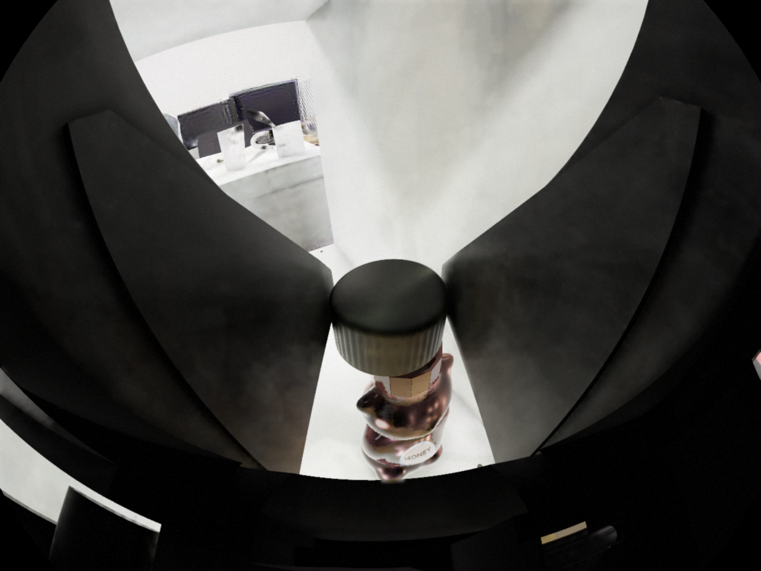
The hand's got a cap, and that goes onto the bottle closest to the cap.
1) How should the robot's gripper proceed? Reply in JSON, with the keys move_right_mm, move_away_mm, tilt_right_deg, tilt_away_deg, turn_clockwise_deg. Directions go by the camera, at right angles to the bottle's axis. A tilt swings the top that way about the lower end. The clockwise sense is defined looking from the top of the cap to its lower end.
{"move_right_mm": 5.9, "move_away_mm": 11.0, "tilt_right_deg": -1, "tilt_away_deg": 1, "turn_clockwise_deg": 0}
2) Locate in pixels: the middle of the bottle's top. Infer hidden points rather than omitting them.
(404, 346)
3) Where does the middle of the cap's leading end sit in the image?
(388, 331)
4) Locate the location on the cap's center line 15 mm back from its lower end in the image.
(388, 301)
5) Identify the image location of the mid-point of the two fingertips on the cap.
(384, 279)
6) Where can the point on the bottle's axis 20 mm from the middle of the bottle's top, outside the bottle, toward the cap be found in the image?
(404, 313)
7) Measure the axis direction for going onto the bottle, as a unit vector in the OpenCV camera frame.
[0.06, 0.77, 0.63]
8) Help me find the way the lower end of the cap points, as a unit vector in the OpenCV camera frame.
[0.03, 0.76, 0.65]
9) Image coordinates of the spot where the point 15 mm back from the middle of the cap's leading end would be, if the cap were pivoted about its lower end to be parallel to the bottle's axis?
(387, 300)
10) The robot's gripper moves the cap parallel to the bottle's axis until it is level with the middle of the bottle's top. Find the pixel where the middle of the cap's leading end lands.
(390, 367)
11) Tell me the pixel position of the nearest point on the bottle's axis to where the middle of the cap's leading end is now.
(404, 309)
